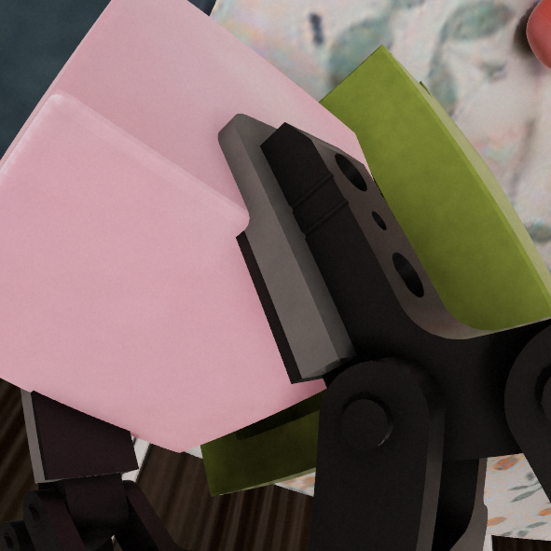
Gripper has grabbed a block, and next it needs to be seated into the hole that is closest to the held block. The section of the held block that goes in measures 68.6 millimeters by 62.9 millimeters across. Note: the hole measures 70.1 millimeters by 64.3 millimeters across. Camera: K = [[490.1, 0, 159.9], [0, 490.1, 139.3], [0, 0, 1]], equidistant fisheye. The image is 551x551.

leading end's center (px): [276, 295]
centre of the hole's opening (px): [299, 297]
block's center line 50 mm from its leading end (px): [98, 191]
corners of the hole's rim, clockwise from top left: [194, 262], [352, 139], [454, 341], [237, 441]
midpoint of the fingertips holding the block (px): [141, 262]
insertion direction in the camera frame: [0.77, 0.35, 0.54]
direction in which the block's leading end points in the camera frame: [0.81, 0.54, 0.24]
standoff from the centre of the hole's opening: 20.4 mm
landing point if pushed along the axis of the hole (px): [321, 304]
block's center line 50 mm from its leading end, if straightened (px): [100, 253]

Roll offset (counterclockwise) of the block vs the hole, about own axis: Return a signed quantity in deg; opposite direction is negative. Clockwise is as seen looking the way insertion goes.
1

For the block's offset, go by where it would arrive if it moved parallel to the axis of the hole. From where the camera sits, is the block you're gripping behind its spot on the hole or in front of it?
In front

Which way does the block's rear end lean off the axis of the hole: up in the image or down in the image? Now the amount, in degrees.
up, 14 degrees

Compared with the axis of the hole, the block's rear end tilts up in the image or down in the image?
up

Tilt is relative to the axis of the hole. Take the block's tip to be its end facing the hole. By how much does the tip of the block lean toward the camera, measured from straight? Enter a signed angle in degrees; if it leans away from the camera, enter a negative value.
15°

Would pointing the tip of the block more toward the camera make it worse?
Yes
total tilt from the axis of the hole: 20 degrees
